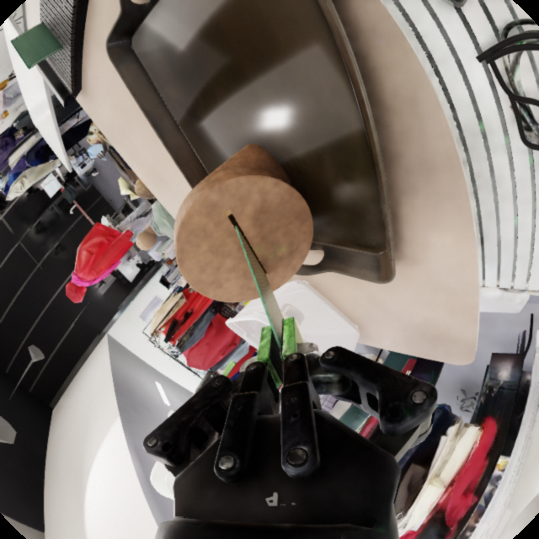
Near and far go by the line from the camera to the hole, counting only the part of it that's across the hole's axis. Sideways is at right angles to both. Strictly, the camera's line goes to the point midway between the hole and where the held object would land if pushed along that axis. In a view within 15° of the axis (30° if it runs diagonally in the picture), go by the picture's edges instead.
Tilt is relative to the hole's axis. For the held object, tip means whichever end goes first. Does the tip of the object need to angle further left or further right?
Further left

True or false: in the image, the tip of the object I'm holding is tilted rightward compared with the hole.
True

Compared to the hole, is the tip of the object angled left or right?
Right.

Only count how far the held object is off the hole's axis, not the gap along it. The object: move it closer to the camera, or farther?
Closer

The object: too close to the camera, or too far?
Too far

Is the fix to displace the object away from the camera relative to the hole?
No

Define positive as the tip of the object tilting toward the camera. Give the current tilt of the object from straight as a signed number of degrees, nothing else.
10
